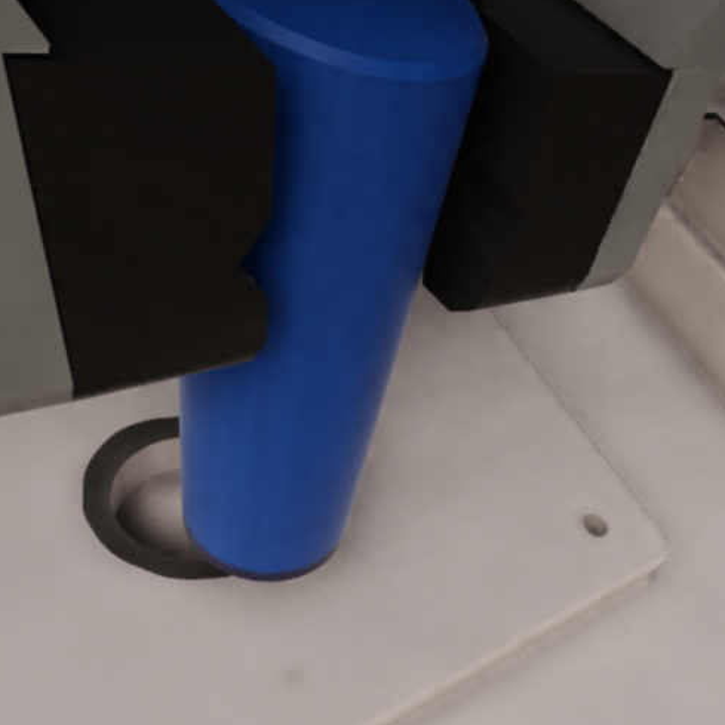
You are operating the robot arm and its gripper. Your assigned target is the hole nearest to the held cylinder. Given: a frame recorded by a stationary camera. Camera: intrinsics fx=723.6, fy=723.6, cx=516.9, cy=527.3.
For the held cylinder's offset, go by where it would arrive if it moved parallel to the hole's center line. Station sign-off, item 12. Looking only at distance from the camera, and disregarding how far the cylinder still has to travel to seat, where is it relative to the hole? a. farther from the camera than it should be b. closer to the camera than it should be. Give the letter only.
b
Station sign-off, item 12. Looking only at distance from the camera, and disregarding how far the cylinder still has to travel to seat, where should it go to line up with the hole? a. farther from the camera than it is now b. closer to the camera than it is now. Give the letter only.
a
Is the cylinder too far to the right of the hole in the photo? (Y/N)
Y
